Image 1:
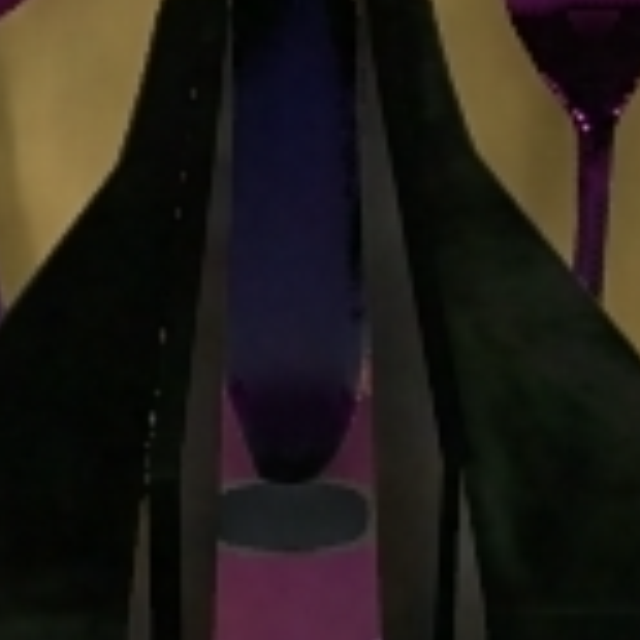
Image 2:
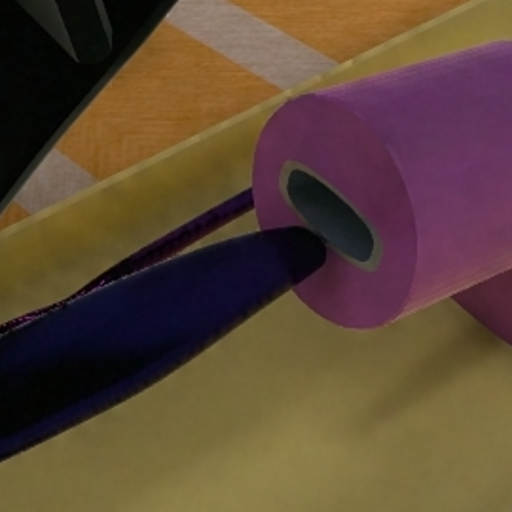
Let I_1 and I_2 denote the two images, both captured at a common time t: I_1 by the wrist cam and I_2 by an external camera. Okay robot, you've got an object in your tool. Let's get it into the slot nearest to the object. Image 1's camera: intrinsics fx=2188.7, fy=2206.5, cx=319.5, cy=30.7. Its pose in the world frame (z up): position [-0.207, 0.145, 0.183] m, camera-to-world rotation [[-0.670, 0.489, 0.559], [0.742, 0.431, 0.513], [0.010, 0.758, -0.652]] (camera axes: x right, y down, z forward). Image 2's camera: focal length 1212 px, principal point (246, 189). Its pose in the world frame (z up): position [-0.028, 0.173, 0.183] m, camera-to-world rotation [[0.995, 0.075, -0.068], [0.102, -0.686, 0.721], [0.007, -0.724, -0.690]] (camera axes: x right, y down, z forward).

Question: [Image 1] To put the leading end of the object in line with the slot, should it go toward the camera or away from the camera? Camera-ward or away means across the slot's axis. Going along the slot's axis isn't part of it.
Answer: toward
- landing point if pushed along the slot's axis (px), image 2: (322, 239)
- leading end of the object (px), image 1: (288, 476)
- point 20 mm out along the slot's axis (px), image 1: (283, 465)

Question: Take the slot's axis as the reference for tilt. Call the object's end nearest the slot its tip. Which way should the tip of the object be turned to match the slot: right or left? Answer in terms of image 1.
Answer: Right

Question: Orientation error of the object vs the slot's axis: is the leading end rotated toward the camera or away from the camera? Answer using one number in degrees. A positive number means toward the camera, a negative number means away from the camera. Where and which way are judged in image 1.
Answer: 9

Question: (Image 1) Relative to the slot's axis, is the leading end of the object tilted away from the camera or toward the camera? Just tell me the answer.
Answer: toward
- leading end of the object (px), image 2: (320, 239)
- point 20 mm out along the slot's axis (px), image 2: (224, 252)
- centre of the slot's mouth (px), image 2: (328, 214)
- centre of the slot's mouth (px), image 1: (289, 515)
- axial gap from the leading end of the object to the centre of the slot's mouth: 0 mm
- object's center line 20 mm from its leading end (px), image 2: (212, 292)
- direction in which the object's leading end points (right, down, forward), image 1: [-0.01, 0.61, 0.79]
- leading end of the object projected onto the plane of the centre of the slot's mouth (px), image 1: (288, 477)
